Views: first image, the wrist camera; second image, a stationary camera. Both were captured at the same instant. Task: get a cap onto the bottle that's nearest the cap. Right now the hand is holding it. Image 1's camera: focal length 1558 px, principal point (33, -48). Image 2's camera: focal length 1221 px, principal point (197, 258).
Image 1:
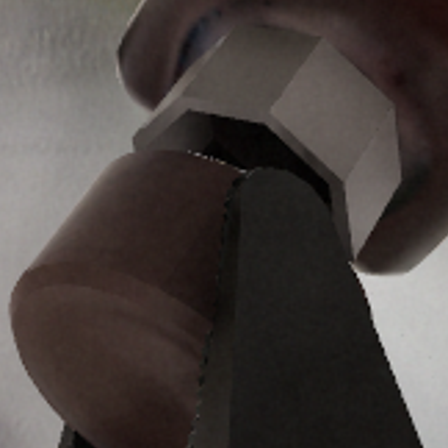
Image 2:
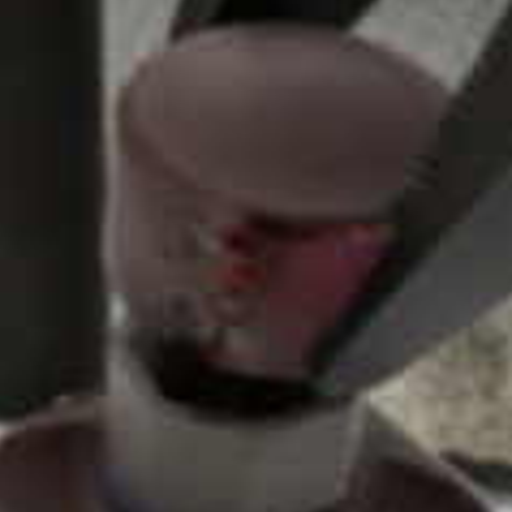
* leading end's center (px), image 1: (228, 266)

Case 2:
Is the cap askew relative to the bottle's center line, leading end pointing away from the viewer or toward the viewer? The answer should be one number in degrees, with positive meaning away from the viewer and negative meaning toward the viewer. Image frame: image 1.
-5.8

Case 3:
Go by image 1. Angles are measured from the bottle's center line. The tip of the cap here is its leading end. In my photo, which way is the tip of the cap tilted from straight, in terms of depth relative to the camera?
Toward the camera
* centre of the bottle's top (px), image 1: (240, 197)

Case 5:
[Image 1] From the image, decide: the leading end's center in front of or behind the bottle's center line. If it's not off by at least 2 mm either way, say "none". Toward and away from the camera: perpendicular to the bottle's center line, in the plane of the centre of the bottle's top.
none
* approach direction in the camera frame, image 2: [-0.03, 0.80, 0.60]
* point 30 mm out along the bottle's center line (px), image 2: (261, 10)
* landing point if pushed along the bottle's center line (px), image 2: (265, 328)
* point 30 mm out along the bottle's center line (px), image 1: (73, 437)
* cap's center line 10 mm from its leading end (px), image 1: (173, 351)
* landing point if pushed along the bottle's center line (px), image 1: (263, 215)
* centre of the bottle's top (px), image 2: (241, 339)
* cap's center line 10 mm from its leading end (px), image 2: (288, 163)
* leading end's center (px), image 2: (270, 262)

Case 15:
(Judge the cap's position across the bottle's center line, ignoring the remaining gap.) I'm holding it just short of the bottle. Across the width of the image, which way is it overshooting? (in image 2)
To the right.

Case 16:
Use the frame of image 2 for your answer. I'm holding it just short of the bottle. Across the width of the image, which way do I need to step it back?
To the left.

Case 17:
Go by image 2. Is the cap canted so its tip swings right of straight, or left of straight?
Left
